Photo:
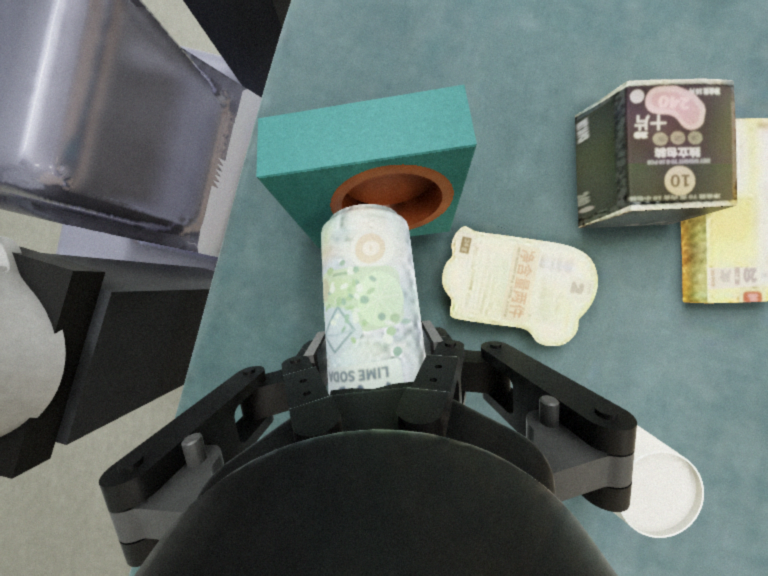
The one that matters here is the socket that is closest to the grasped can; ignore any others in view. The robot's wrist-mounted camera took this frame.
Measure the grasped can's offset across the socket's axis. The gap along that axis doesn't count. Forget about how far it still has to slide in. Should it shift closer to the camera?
Yes
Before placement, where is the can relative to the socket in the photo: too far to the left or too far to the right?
It's too far to the left.
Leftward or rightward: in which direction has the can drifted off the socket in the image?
Leftward
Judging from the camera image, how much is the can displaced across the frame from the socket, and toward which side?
18.0 mm toward the left
